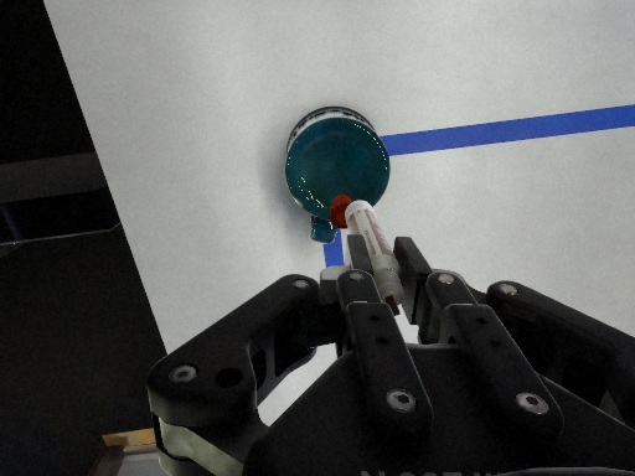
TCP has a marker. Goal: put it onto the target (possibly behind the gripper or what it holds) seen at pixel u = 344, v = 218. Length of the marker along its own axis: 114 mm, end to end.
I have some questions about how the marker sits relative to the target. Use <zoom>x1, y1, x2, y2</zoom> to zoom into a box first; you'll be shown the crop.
<zoom>300, 150, 430, 280</zoom>
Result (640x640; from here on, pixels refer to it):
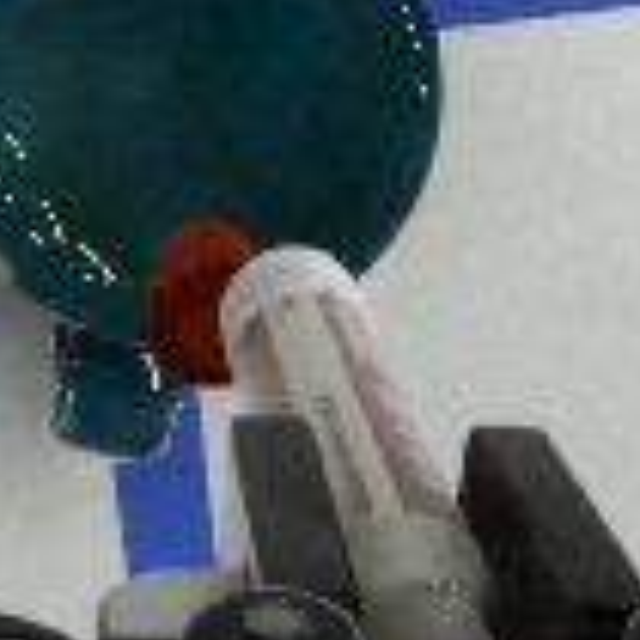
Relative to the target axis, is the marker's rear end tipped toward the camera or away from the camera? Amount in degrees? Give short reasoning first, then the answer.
Leading end at (290, 313)
50 mm back along its center line: (345, 465)
If it were straight, that would be at (342, 476)
The difference has a component of 10.2 px toward the camera
At about 8.86 px/mm, that's 10.2 / 8.86 = 1.2 mm
Its rear end leans asin(1.2 / 50) = 1° that way, so its leading end points away from the camera
Answer: toward, 1°
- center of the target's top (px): (218, 338)
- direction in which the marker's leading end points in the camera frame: [-0.01, -0.37, 0.93]
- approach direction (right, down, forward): [-0.01, -0.39, 0.92]
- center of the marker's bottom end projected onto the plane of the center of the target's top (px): (289, 312)
